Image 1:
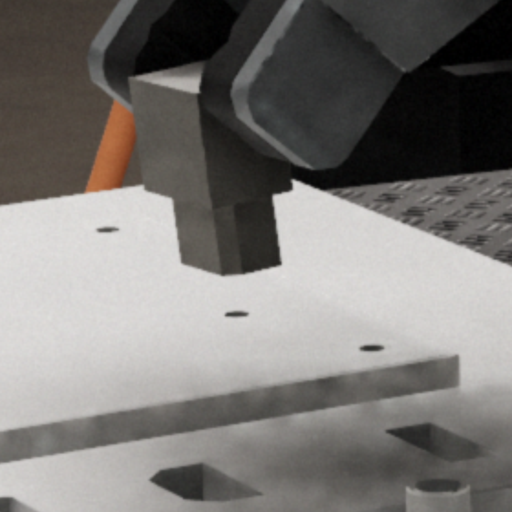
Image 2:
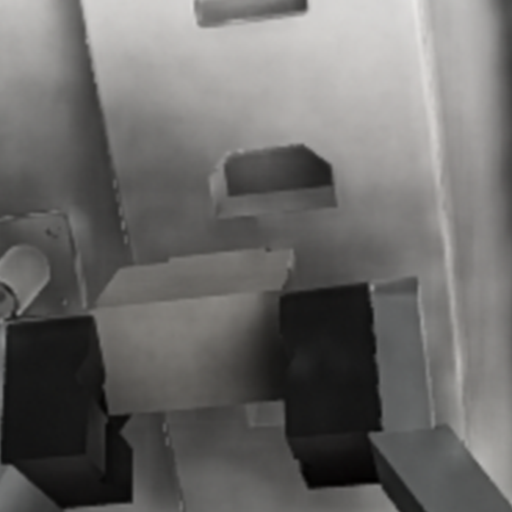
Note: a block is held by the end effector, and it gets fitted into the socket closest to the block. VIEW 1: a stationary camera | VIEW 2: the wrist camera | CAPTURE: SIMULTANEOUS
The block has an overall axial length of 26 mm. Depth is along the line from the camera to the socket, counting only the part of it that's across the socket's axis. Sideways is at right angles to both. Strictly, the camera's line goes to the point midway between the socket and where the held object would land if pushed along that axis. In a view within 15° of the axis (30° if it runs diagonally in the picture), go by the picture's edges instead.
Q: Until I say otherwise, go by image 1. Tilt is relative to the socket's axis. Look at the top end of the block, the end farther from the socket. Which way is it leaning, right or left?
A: Left

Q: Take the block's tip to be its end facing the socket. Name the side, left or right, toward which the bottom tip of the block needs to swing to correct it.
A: left

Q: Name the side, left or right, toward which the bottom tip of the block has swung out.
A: right

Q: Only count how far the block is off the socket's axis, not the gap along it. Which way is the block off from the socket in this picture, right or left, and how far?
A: Right, 4.7 mm

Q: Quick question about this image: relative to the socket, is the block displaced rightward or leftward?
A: It's displaced rightward.

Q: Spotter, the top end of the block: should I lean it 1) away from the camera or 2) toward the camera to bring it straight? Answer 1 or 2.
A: 2

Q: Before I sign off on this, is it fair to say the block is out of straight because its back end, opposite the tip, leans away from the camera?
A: Yes

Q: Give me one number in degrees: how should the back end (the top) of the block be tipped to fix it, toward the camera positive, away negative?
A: +1.6°
